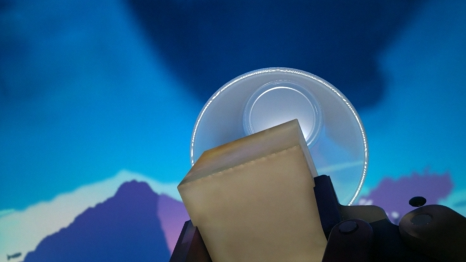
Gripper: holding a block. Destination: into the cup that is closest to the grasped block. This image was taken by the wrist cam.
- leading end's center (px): (267, 180)
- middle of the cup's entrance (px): (276, 158)
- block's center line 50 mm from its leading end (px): (259, 225)
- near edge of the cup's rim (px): (291, 73)
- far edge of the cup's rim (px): (261, 235)
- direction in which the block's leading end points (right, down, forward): [0.14, -0.22, 0.96]
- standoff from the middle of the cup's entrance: 2.6 mm
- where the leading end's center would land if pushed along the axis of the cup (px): (267, 179)
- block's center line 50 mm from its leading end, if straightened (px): (258, 221)

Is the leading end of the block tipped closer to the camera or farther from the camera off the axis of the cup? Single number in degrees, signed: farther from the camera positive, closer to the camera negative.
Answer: -2

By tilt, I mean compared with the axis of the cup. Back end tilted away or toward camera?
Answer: away

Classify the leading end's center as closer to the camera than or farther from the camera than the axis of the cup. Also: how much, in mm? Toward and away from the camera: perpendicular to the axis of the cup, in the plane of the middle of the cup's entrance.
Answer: farther, 11.8 mm

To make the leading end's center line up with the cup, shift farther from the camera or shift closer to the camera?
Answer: closer
